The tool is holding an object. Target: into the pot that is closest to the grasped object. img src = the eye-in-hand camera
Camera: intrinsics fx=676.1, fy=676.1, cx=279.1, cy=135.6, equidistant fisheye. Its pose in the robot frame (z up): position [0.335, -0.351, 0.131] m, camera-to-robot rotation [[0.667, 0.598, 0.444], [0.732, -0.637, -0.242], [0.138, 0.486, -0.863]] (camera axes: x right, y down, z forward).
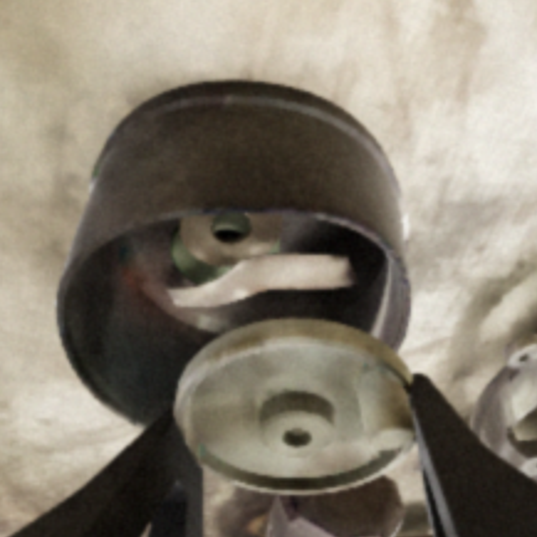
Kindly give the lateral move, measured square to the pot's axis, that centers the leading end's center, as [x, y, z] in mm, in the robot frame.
[-6.2, -7.7, 0.0]

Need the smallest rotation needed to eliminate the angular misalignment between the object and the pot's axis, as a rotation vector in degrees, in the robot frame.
[-5, 10, 0]

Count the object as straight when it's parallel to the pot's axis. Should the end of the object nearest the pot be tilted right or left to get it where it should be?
left

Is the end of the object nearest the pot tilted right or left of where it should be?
right

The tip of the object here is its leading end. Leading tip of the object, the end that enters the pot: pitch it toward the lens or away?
Toward the lens

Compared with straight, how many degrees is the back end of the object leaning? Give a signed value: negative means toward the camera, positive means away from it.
-5°

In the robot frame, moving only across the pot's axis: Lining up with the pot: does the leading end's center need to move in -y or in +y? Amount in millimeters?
-y, 7.7 mm

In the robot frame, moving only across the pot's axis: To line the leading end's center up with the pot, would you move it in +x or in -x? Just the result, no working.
-x
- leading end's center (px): (296, 405)
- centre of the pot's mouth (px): (234, 350)
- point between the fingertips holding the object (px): (299, 416)
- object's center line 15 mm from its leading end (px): (294, 470)
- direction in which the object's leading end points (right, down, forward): [0.04, -0.43, 0.90]
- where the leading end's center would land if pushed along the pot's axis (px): (283, 343)
